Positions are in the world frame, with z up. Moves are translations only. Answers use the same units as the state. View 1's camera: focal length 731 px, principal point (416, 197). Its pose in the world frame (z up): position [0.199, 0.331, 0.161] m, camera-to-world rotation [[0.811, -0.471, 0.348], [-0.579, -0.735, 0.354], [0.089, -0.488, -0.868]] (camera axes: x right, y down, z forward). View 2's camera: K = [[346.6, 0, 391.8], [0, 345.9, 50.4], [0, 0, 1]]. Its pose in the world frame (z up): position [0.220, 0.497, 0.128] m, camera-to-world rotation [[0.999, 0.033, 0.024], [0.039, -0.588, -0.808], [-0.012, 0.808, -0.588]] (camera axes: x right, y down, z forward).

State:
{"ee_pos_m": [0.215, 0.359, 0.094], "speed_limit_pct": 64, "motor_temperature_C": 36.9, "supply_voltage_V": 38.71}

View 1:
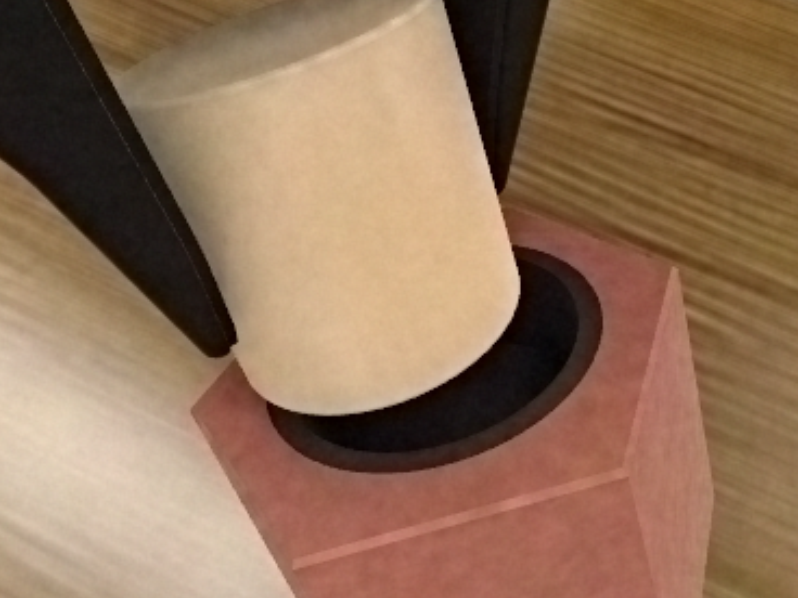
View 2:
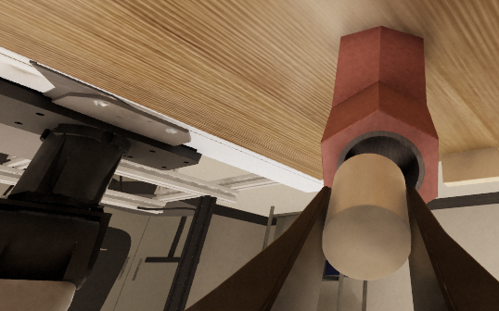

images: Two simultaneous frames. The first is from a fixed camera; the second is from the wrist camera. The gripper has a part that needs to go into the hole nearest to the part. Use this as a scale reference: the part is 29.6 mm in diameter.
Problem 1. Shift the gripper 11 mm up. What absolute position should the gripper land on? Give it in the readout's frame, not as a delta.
[0.215, 0.359, 0.105]
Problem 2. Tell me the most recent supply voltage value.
38.71 V
